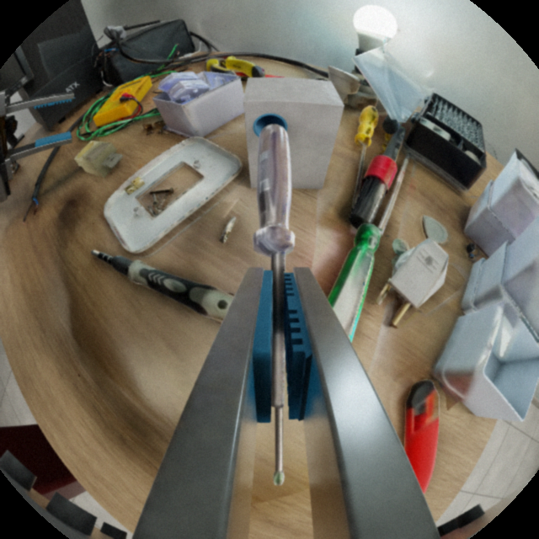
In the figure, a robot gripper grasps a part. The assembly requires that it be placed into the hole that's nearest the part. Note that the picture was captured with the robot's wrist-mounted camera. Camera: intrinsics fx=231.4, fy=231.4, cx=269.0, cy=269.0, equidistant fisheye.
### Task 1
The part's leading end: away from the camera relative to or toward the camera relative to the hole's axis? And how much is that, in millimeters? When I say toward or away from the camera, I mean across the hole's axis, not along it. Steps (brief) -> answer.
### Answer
Leading end at x=273, y=132, hole at x=270, y=127
Gap along the axis ≈ 12.4 mm
Pushed straight in, it lands at x=273, y=122
Its miss has a component of 5.2 px toward the camera
Scale that way ≈ 1.23 px/mm
Offset = 5.2 / 1.23 = 4.2 mm
Answer: toward, 4.2 mm
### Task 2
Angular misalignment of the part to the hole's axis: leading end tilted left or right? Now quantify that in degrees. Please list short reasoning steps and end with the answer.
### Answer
Leading end at x=273, y=132
50 mm back along its center line: x=274, y=193
If it were straight, that would be at x=274, y=192
The difference has a component of 0.5 px left
At about 2.14 px/mm, that's 0.5 / 2.14 = 0.2 mm
Its rear end leans asin(0.2 / 50) = 0° that way
Answer: 0°
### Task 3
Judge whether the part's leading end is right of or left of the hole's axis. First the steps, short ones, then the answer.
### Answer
Leading end at x=273, y=132, hole at x=270, y=127
Gap along the axis ≈ 12.4 mm
Pushed straight in, it lands at x=273, y=122
Its miss has a component of 3.0 px right
Scale that way ≈ 1.56 px/mm
Offset = 3.0 / 1.56 = 1.9 mm
Answer: right
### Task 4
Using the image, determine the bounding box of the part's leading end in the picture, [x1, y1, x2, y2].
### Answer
[261, 122, 285, 141]
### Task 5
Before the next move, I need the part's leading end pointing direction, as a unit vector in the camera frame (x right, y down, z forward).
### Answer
[0.00, -0.93, 0.36]
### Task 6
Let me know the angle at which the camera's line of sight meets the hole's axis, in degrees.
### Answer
33°
